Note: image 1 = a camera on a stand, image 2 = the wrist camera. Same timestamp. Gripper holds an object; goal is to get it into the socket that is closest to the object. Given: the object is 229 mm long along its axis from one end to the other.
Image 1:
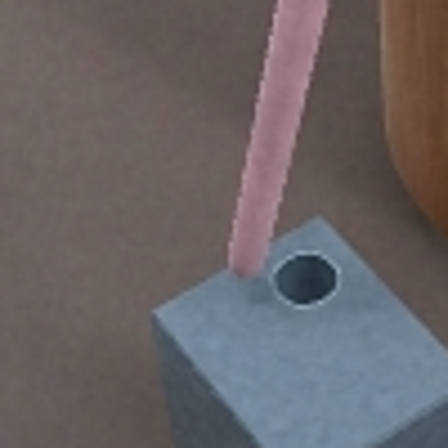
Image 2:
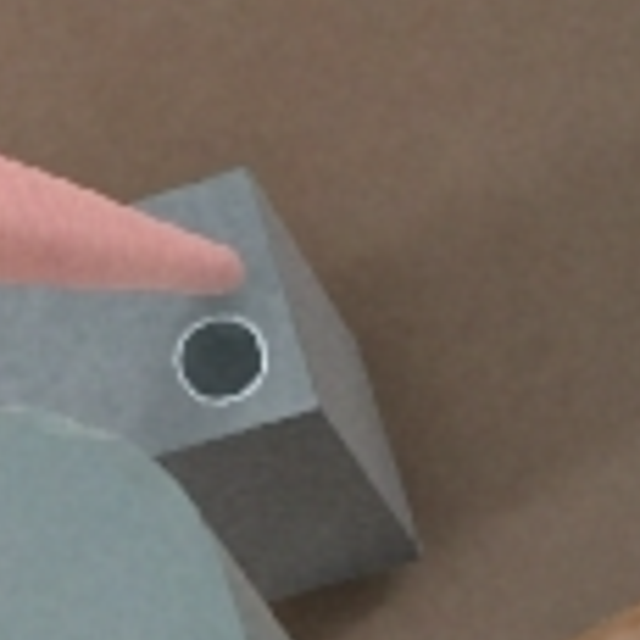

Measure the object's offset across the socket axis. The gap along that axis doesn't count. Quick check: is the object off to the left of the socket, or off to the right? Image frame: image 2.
It's off to the right.
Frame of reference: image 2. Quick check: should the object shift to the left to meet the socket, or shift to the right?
It should shift to the left.
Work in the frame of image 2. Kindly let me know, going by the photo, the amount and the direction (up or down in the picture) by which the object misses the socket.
Up, 7.1 mm
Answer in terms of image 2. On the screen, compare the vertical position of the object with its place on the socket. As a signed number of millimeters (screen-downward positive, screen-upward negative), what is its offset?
-7.1 mm
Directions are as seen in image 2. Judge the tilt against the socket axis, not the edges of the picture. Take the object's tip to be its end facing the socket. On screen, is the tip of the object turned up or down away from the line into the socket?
up
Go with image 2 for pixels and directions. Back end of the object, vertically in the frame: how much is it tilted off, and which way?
16°, down
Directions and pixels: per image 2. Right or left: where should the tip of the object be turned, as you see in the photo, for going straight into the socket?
right
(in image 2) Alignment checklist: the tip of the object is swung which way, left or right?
left
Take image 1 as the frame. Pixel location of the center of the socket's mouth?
[306, 279]
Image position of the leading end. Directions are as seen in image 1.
[242, 275]
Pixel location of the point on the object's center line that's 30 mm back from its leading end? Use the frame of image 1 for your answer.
[288, 68]
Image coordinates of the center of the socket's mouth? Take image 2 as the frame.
[221, 359]
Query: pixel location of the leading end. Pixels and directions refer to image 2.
[224, 271]
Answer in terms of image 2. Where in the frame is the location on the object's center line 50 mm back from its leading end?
[138, 252]
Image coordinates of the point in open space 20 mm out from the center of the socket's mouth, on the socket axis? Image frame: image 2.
[171, 293]
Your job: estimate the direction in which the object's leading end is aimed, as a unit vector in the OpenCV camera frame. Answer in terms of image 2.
[0.33, 0.10, 0.94]
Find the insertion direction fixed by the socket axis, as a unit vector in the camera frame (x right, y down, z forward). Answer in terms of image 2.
[0.39, 0.37, 0.84]
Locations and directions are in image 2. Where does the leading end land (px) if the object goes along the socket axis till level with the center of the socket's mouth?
[231, 281]
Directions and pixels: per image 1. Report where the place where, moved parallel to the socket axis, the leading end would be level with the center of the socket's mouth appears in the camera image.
[244, 291]
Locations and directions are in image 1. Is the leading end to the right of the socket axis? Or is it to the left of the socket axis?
Left
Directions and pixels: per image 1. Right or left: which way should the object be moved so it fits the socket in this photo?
right
